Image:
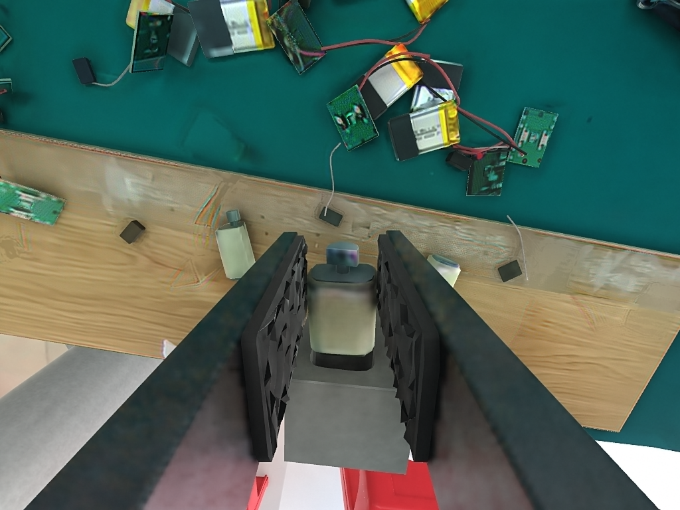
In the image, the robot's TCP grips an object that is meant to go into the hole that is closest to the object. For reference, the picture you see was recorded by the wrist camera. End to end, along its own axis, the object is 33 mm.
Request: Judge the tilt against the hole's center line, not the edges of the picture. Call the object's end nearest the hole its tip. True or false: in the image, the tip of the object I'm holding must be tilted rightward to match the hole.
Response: False
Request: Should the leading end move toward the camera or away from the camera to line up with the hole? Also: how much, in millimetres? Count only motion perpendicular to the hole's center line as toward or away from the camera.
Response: Away, 2.1 mm
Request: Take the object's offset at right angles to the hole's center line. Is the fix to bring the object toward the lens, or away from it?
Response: Away from the lens, 2.1 mm.
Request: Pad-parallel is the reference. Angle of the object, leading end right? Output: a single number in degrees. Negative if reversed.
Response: -1
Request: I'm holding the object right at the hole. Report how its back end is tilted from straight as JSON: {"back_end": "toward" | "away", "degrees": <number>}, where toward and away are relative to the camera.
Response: {"back_end": "toward", "degrees": 6}
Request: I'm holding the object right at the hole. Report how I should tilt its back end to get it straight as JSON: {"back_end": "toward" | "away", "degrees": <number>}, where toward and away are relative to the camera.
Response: {"back_end": "away", "degrees": 6}
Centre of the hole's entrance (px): (343, 355)
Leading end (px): (342, 345)
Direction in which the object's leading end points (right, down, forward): [0.01, 0.92, 0.40]
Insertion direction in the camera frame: [-0.06, 0.95, 0.31]
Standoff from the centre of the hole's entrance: 5.5 mm
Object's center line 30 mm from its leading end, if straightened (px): (349, 255)
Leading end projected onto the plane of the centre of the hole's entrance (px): (341, 359)
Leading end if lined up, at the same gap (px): (344, 341)
